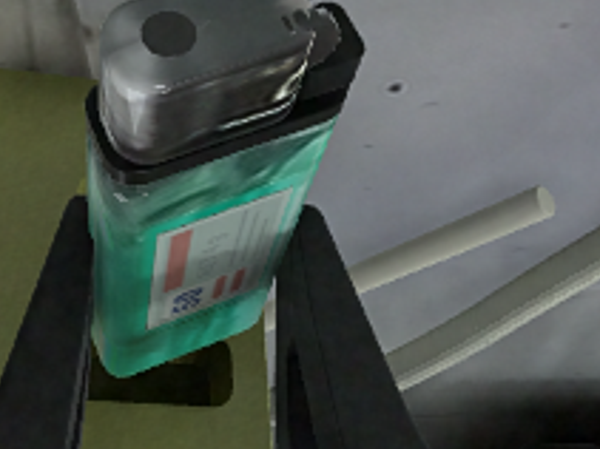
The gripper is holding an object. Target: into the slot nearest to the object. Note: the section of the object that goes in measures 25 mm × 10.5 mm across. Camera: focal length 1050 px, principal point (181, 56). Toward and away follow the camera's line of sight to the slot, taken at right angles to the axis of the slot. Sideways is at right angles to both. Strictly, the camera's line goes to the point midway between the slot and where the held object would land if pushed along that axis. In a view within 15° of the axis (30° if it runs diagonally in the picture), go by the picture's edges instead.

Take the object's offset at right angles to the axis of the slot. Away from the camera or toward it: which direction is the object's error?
Away from the camera.
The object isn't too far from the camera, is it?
Yes, it is.
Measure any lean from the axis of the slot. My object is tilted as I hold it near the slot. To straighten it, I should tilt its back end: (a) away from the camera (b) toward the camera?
a
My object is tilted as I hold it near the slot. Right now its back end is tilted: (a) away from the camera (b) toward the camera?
b
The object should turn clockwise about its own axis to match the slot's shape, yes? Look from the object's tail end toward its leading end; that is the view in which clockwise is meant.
yes
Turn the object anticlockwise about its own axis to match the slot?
no
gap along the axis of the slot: 0.0151 m
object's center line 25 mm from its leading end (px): (188, 257)
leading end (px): (175, 321)
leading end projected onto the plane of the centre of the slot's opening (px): (155, 355)
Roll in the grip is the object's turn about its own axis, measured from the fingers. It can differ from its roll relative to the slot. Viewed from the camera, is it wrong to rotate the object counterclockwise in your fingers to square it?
Yes
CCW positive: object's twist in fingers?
+24°
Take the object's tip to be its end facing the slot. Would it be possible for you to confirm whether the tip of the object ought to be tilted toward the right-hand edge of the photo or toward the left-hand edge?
It ought to be tilted toward the left-hand edge.
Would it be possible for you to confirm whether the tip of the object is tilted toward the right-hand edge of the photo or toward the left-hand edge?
It is tilted toward the right-hand edge.
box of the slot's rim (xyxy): [68, 326, 232, 407]
